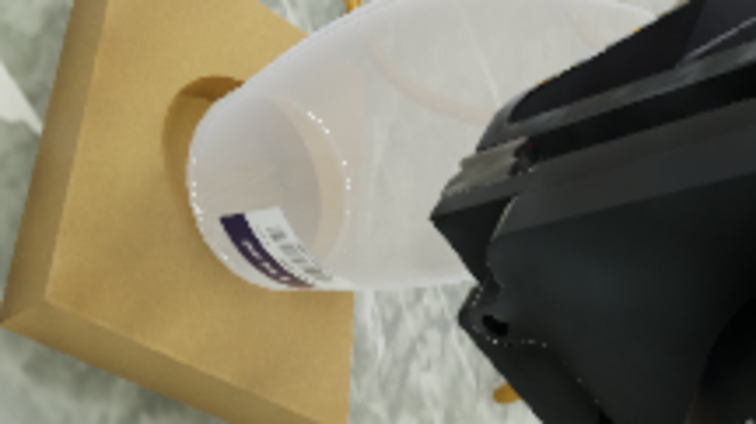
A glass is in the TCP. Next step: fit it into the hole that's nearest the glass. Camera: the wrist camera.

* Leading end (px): (271, 187)
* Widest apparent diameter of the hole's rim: 211 px
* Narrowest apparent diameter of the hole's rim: 141 px
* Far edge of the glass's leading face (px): (339, 153)
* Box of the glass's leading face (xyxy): [184, 89, 349, 290]
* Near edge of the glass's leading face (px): (195, 225)
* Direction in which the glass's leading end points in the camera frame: [-0.56, 0.24, 0.80]
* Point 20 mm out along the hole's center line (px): (300, 142)
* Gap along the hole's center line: 15 mm
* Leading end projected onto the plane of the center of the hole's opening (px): (230, 208)
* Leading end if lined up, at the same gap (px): (285, 150)
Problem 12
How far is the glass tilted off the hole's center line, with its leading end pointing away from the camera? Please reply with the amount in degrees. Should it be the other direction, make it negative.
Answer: 10
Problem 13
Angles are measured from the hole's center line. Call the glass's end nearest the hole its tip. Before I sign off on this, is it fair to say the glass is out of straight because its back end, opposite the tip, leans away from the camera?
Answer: No
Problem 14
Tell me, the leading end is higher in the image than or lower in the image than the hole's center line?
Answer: Lower
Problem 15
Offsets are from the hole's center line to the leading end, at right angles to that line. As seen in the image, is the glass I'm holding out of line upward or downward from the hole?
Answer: downward
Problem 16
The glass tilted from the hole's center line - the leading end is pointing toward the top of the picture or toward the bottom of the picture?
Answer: Up
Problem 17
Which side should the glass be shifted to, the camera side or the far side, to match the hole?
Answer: The far side, 11 mm.
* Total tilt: 11 degrees
